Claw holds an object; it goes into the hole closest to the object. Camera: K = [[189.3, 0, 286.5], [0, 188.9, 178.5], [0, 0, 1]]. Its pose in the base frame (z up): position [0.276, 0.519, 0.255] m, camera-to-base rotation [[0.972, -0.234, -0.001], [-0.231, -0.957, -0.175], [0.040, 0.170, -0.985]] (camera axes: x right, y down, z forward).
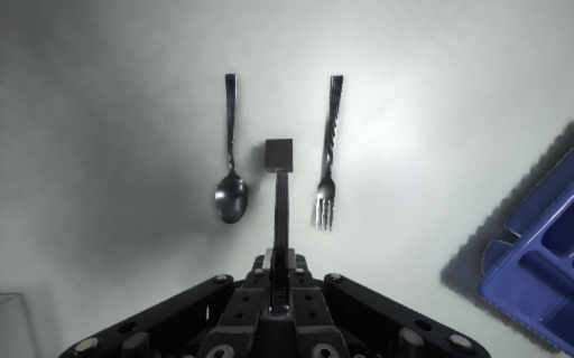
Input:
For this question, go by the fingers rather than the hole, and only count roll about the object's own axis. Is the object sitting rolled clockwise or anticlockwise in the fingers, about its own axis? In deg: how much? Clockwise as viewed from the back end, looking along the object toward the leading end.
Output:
Hard to tell from this view: somewhere between 32° clockwise and 13° anticlockwise. A closer look or another angle would help.

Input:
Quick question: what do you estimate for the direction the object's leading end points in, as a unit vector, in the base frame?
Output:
[0.17, 0.62, -0.76]

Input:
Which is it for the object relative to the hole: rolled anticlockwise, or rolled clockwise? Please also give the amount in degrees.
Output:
Hard to tell from this view: probably between 46° clockwise and 2° clockwise. I'd look again from closer, or from another side.

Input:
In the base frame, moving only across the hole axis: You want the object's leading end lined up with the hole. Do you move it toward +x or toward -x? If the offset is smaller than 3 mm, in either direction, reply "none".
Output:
none

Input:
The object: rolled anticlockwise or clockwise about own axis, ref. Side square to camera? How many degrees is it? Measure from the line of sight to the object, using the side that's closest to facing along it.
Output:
Unclear from this view: somewhere between 17° clockwise and 27° anticlockwise. A closer look or another angle would help.

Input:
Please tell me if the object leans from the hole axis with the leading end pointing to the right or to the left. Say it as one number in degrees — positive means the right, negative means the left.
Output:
0

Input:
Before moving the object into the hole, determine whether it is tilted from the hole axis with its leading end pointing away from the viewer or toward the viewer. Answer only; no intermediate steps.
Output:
away

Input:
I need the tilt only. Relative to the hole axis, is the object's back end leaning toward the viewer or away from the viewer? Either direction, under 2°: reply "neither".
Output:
toward

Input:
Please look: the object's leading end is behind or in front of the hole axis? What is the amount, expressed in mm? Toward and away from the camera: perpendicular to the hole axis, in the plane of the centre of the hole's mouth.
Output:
Can't tell exactly from this view: probably between 11.0 mm in front and 3.0 mm behind. A closer look or another angle would help.

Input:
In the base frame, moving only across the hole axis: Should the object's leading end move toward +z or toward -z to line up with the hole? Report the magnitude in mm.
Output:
Can't tell exactly from this view: probably between 5.0 mm -z and 11.0 mm +z. A closer look or another angle would help.

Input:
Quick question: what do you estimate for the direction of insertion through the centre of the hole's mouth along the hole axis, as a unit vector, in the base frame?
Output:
[0.22, 0.85, -0.48]

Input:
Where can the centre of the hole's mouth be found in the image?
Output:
[282, 169]

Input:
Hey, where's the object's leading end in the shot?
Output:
[282, 171]

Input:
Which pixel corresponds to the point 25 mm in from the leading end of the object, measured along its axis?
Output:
[281, 190]

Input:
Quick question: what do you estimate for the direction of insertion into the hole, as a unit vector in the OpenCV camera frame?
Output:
[0.00, -0.95, 0.32]

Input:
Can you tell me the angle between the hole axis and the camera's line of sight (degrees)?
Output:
68

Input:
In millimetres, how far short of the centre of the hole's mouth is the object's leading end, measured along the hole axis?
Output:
2.0 mm

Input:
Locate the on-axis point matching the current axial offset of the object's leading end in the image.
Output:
[282, 171]

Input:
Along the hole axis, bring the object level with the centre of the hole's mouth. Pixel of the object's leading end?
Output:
[282, 169]

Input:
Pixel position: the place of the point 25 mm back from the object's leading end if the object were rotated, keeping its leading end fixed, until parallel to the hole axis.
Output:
[282, 193]
